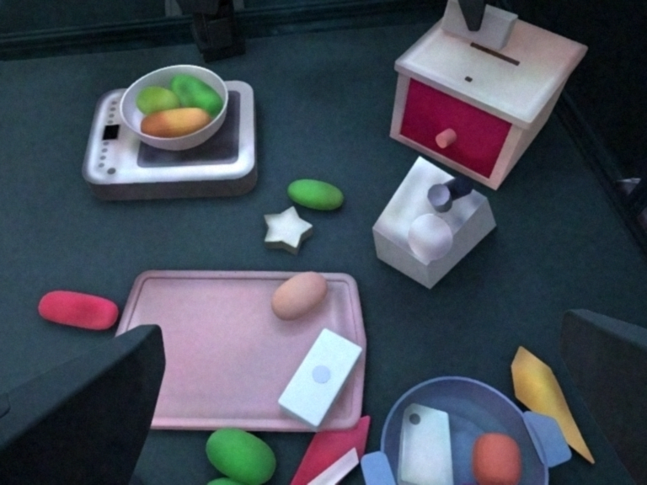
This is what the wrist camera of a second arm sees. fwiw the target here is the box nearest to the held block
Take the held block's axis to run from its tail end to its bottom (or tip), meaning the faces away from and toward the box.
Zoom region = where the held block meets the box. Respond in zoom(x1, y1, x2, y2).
zoom(250, 0, 640, 390)
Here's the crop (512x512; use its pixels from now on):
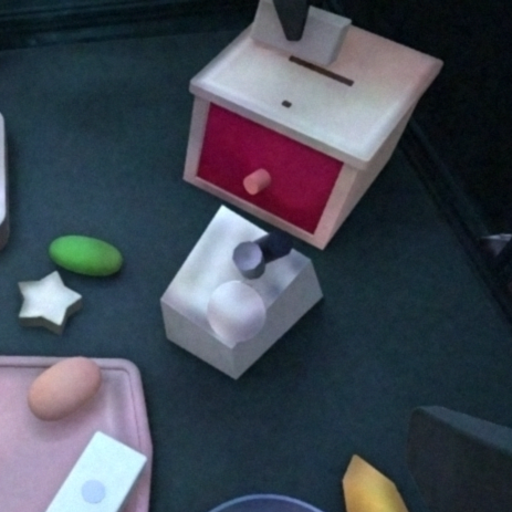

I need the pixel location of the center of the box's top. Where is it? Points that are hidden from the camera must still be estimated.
(318, 71)

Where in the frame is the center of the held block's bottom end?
(292, 48)

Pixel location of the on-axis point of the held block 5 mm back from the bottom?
(294, 42)

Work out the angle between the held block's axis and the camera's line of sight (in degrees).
71 deg

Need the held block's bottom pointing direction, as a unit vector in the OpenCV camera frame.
[-0.14, 0.72, 0.68]

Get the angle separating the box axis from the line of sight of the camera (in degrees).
55 deg

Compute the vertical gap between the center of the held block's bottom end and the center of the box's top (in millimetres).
4 mm

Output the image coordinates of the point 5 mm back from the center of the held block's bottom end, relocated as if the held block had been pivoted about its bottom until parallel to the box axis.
(294, 43)

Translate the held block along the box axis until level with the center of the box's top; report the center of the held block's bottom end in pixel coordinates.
(291, 52)

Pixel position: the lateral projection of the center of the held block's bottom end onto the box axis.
(320, 67)

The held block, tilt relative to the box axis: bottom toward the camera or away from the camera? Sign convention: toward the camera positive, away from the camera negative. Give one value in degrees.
+15

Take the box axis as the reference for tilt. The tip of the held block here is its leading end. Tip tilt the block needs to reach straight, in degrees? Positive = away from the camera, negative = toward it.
+15°

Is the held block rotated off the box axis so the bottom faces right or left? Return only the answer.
left

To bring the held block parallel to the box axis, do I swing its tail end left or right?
left

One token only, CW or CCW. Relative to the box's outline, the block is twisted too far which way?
CCW

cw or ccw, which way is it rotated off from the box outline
ccw

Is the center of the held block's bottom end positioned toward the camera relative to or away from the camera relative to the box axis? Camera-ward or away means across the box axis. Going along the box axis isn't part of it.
away

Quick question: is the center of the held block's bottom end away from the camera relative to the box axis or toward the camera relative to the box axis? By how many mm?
away, 17 mm

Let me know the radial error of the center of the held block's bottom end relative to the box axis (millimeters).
31 mm
